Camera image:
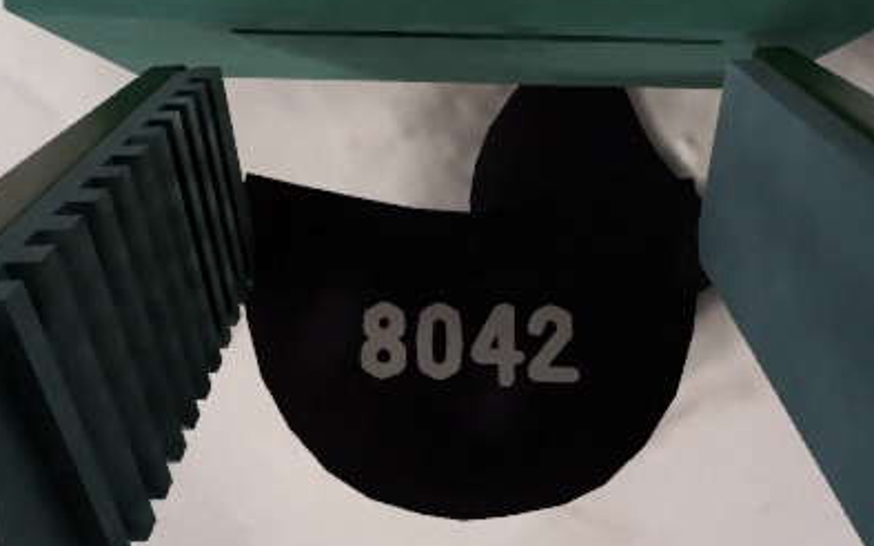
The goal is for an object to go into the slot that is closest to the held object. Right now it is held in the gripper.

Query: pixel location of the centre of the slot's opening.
(476, 36)
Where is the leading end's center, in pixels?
(469, 172)
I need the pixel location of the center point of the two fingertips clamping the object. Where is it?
(470, 169)
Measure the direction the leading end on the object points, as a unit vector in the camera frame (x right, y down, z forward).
[0.03, -1.00, 0.07]
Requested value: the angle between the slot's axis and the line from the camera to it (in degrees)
75
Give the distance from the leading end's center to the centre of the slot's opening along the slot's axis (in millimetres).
14.4
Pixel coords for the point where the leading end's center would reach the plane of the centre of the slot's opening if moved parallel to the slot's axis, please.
(473, 46)
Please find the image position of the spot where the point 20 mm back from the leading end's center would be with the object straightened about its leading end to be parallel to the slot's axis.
(464, 340)
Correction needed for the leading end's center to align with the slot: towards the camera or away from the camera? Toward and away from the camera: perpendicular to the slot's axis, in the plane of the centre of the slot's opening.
towards
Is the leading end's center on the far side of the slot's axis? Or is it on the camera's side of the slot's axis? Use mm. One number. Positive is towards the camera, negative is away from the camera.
-4.3
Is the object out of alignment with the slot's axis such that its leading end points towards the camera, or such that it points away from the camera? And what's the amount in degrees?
10° away
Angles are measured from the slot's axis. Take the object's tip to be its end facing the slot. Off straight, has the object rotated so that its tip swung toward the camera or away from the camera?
Away from the camera
